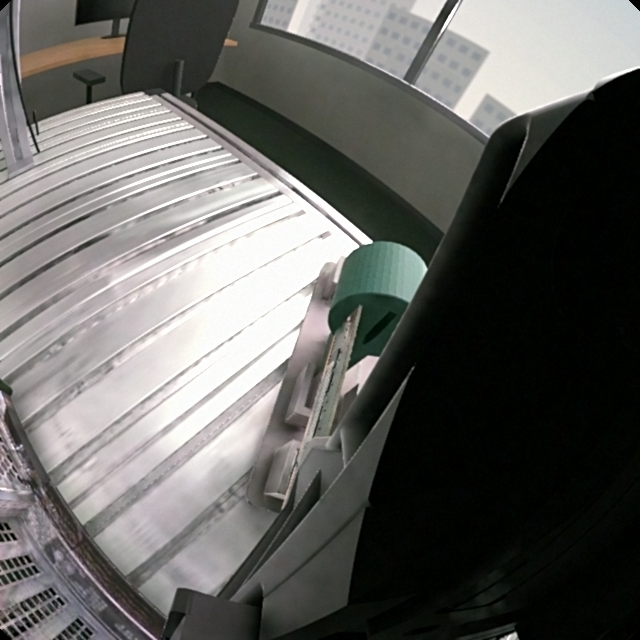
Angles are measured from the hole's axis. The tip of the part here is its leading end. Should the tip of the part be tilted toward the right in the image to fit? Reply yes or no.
no
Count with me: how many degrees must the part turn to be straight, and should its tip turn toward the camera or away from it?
6 degrees, away from the camera.
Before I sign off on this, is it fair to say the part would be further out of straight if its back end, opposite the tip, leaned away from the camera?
Yes
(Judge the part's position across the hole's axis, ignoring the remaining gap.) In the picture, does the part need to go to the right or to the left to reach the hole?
It needs to go to the right.
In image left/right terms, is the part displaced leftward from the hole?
Yes
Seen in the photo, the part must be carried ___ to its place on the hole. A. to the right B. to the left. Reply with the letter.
A
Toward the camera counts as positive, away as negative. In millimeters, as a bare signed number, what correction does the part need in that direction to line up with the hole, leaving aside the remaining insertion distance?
-6
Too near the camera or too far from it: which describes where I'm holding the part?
Too near the camera.
